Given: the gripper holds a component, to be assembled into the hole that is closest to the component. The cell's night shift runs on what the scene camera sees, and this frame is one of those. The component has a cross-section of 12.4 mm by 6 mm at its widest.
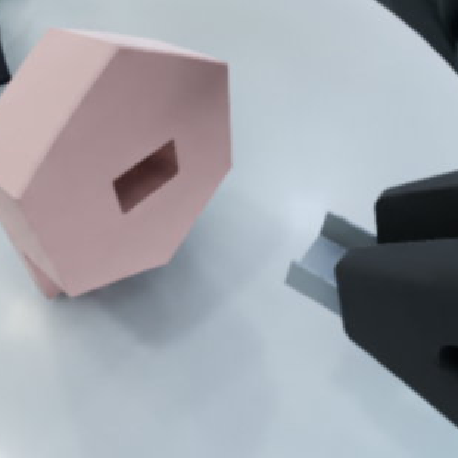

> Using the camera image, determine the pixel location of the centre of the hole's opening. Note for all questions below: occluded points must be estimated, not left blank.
(148, 176)
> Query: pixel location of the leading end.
(306, 246)
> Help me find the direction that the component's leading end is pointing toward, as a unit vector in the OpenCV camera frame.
[-0.83, -0.51, 0.23]
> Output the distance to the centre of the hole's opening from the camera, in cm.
8.8 cm
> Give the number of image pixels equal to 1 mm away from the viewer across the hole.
3.2
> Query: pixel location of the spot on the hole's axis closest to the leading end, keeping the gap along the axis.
(300, 271)
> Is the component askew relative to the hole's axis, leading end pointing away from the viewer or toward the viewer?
Toward
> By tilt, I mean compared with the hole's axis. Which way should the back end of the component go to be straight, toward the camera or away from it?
Toward the camera, by 9°.
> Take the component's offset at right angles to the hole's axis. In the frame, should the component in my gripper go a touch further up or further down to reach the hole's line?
down
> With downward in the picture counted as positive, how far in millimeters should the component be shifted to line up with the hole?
+4 mm
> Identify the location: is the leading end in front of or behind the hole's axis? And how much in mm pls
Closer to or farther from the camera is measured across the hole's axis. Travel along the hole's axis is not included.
In front, 4 mm
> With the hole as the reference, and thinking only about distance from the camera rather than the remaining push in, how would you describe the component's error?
Closer to the camera than the target
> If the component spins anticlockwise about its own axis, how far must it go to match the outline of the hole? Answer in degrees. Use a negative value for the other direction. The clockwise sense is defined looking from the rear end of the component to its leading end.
+3
